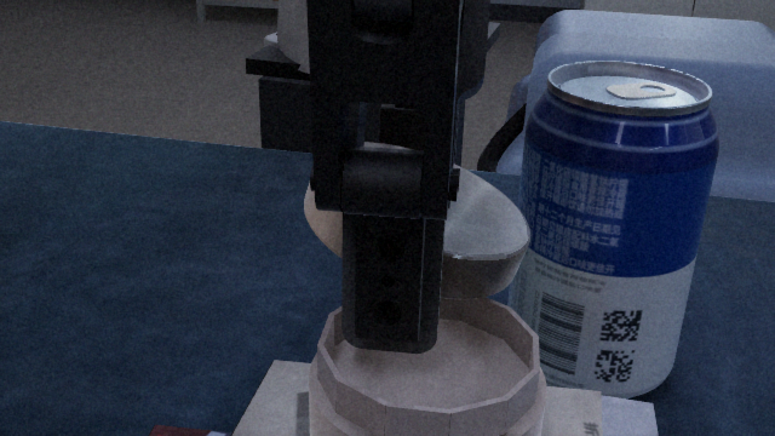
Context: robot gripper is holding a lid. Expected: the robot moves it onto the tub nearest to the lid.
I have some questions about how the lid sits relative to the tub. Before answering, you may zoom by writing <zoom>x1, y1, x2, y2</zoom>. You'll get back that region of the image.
<zoom>230, 66, 600, 436</zoom>
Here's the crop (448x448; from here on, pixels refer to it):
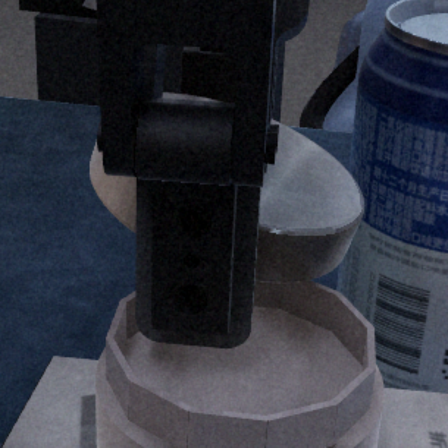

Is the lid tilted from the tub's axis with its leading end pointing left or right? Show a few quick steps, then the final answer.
Leading end at (218, 204)
10 mm back along its center line: (233, 165)
If it were straight, that would be at (219, 163)
The difference has a component of 13.5 px right
At about 4.71 px/mm, that's 13.5 / 4.71 = 2.9 mm
Its top leans asin(2.9 / 10) = 17° that way, so its leading end points left
Answer: left

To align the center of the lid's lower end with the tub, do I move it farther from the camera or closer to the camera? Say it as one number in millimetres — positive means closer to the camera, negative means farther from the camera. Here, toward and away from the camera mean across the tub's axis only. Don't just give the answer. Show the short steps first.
Leading end at (218, 204), tub at (242, 331)
Gap along the axis ≈ 10.2 mm
Pushed straight on, it lands at (216, 246)
Its miss has a component of 84.0 px farther from the camera
Scale that way ≈ 2.54 px/mm
Offset = 84.0 / 2.54 = 33.1 mm
Answer: 33.1
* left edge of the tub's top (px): (106, 324)
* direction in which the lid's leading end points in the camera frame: [-0.31, 0.85, 0.44]
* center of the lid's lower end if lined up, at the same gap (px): (244, 286)
